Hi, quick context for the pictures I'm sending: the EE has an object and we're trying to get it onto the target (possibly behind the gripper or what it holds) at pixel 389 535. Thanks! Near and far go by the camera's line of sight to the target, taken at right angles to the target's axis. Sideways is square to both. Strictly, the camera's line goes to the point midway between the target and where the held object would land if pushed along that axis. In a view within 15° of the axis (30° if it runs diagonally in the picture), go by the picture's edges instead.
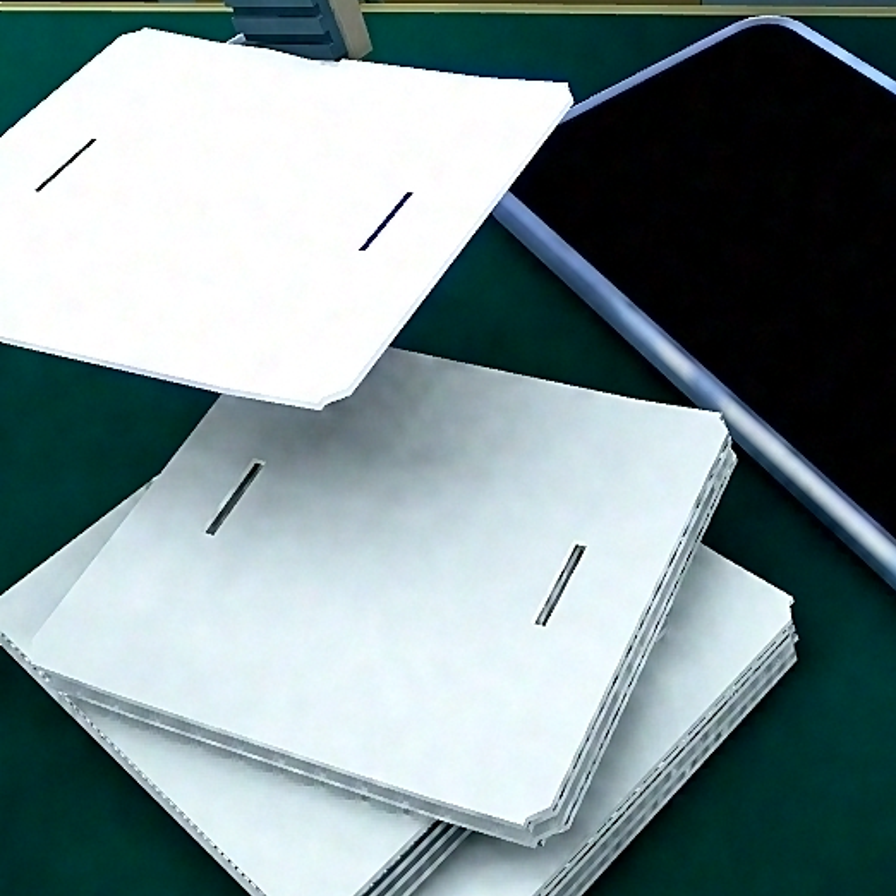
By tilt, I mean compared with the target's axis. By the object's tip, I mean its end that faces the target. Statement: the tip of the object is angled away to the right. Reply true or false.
false
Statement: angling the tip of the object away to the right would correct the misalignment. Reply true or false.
true
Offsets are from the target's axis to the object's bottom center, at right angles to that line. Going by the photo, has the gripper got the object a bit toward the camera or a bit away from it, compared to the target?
A bit away from the camera, 35.1 mm.
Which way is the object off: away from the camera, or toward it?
away
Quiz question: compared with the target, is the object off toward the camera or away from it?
Away from it
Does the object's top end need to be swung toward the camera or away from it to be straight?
The top end needs to be swung toward the camera.
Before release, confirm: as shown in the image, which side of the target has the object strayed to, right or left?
Left
